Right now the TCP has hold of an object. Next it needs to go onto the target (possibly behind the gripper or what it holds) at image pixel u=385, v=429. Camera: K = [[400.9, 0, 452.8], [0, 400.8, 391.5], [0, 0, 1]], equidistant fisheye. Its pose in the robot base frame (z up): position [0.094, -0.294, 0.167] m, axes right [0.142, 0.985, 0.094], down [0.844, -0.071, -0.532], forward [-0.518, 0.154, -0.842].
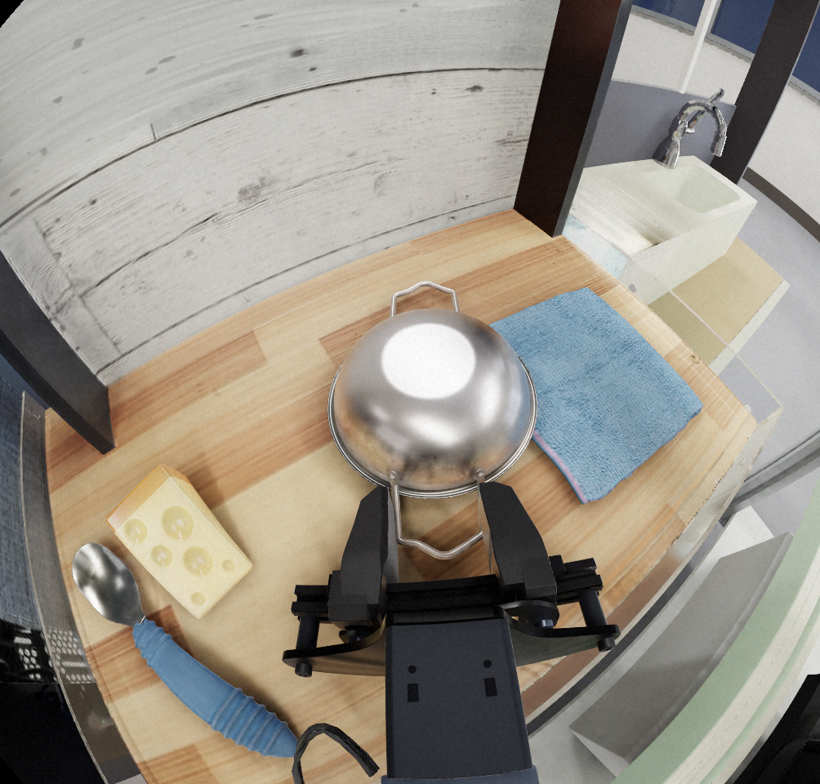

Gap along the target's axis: 1.03 cm
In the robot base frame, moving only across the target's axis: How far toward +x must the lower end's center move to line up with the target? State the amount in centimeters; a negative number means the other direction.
0.99
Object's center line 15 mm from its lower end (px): (435, 377)
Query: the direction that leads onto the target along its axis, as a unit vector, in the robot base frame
[0.00, 0.00, -1.00]
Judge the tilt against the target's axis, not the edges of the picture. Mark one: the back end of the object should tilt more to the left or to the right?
right
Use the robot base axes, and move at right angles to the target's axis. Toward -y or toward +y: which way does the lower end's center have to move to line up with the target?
-y
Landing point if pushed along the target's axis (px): (435, 407)
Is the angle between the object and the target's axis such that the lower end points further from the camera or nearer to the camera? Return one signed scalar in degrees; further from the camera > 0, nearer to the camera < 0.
-1
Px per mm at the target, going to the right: 2.1
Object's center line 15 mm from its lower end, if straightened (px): (438, 378)
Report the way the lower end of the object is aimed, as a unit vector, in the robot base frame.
[0.02, 0.09, -1.00]
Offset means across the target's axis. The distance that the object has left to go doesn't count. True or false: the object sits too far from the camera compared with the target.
True
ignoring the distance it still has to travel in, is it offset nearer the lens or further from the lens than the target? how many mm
further from the lens, 12.2 mm
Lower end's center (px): (436, 396)
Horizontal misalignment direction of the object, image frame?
right
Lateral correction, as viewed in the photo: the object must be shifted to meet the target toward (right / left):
Left
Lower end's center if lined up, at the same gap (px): (383, 419)
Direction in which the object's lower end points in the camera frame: [0.00, 0.54, 0.84]
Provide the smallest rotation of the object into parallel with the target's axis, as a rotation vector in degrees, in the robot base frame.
[-5, 1, 0]
